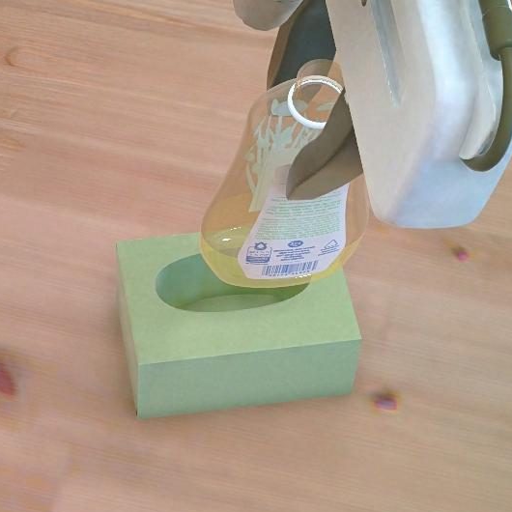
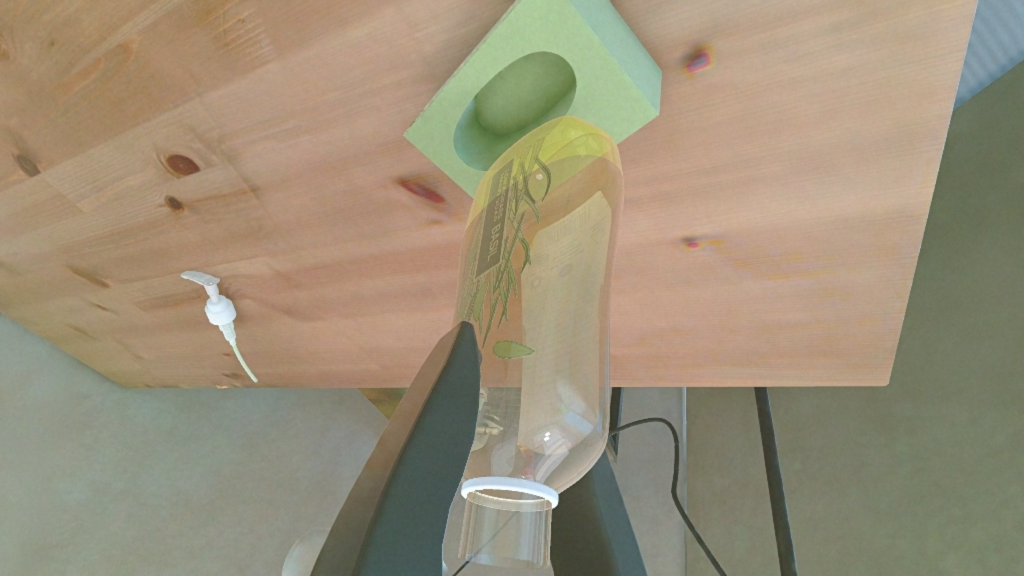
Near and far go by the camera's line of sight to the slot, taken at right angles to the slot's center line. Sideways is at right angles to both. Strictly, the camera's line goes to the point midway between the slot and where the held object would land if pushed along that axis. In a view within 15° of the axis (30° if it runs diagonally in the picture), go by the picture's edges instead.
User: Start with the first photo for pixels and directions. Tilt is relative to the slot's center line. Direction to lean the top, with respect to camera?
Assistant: Away from the camera.

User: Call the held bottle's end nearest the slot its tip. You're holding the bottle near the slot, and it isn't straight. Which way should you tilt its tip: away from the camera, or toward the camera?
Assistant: toward

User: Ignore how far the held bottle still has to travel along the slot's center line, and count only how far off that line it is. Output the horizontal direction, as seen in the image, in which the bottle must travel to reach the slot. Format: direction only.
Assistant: left

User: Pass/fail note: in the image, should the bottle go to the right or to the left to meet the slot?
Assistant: To the left

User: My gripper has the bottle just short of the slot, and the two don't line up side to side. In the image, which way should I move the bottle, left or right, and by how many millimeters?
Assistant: Left, 19.1 mm

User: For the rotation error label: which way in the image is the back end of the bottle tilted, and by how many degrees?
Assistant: Right, 4°

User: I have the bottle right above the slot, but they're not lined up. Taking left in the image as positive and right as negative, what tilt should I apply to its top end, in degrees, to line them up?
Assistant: 4°

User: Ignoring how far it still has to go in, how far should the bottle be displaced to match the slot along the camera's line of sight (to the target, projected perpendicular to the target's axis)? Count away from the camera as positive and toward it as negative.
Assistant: +13.7 mm

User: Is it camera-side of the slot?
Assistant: Yes.
